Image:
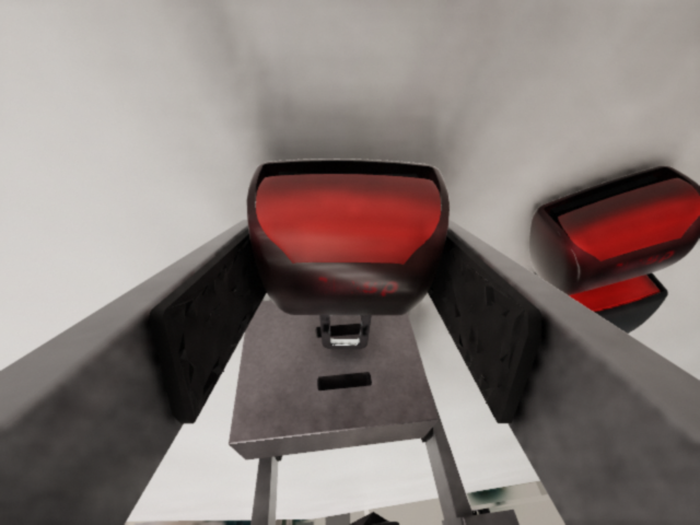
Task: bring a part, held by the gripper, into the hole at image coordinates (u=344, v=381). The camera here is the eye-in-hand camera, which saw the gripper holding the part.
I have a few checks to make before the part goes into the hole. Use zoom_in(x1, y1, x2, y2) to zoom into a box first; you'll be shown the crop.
zoom_in(230, 220, 460, 450)
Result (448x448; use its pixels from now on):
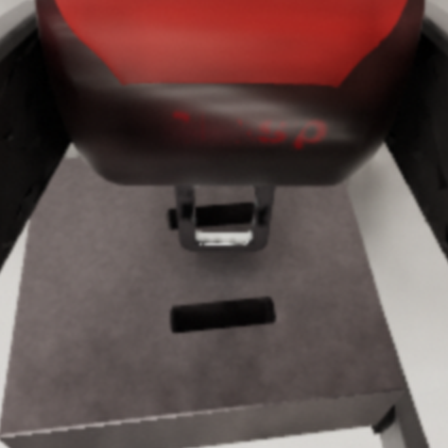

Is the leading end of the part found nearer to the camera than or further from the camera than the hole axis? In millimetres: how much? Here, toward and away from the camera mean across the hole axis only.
further, 15 mm

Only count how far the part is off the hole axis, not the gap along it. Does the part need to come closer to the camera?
Yes.

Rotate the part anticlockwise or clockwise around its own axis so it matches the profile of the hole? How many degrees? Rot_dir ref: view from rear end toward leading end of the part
anticlockwise, 6°

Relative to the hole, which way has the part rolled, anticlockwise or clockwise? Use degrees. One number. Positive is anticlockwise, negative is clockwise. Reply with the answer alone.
-6

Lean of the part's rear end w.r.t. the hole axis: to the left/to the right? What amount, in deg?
left, 1°

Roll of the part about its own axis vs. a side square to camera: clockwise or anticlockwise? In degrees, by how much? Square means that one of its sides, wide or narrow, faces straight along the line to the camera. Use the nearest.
anticlockwise, 1°

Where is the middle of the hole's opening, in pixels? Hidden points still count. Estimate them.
(222, 314)

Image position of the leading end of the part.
(223, 247)

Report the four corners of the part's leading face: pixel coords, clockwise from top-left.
(185, 241), (261, 242), (261, 253), (184, 253)

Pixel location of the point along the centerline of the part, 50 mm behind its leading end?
(226, 111)

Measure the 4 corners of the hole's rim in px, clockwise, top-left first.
(169, 306), (272, 296), (276, 322), (171, 333)

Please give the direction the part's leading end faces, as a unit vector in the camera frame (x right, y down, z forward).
[-0.03, 0.68, 0.73]

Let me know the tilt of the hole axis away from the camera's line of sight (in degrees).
21°

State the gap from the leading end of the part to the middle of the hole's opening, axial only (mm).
3 mm

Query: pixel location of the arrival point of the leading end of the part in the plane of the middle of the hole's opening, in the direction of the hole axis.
(223, 254)
